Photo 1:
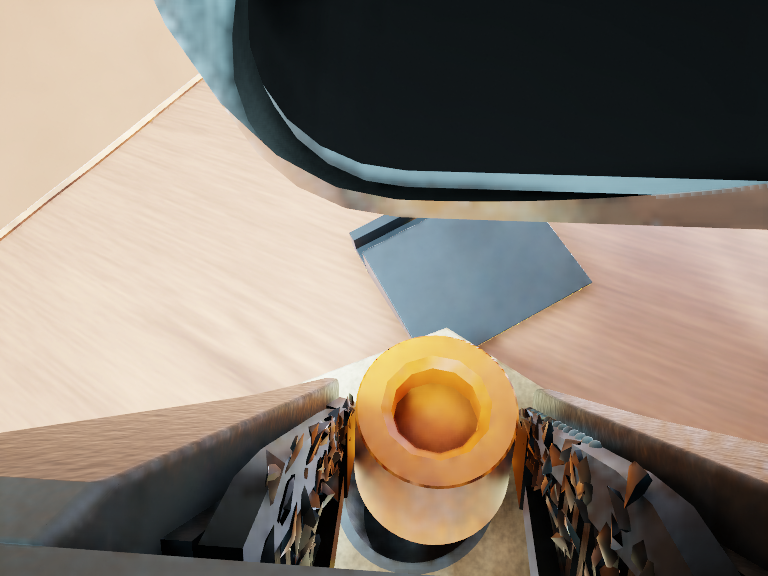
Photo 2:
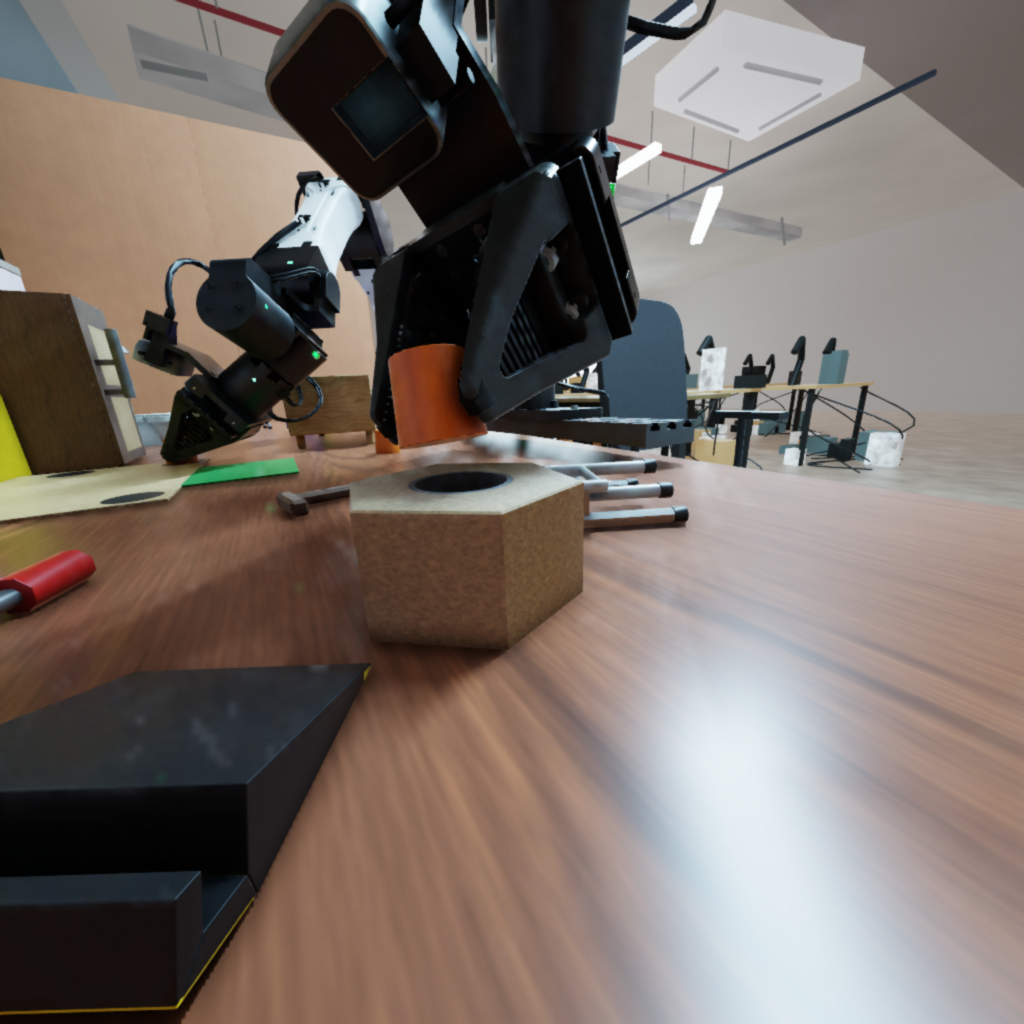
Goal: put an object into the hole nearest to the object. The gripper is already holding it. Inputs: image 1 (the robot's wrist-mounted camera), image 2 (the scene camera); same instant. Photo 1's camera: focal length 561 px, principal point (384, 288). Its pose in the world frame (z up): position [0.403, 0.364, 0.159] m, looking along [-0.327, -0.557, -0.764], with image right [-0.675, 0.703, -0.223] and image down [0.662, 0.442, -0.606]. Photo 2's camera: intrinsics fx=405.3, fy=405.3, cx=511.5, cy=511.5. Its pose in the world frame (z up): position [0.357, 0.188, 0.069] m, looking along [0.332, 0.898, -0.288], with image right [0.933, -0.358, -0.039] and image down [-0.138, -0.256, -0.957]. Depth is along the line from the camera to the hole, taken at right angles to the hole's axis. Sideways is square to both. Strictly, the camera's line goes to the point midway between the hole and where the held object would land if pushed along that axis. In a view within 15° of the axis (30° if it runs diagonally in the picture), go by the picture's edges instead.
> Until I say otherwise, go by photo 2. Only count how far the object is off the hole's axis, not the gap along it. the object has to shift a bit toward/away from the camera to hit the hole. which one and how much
toward, 3.7 mm
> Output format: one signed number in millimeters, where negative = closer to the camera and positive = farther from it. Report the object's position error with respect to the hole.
3.7
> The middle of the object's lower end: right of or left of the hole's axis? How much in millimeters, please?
Left, 4.5 mm
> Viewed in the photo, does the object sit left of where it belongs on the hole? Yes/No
Yes
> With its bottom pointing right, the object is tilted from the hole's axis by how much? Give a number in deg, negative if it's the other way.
+7
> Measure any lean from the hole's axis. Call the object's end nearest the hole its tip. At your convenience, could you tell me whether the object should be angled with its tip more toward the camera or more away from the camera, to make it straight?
Away
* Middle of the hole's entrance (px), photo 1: (414, 484)
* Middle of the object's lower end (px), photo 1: (431, 462)
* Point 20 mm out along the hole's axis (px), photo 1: (394, 448)
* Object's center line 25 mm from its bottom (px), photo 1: (435, 412)
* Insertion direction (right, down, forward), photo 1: [0.22, 0.61, 0.76]
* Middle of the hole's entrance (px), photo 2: (461, 481)
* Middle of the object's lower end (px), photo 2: (444, 441)
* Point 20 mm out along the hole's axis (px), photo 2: (456, 420)
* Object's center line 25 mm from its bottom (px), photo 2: (428, 365)
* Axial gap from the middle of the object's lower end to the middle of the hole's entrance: 13.2 mm
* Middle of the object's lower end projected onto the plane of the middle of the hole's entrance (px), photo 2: (447, 479)
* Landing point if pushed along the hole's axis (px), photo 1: (440, 484)
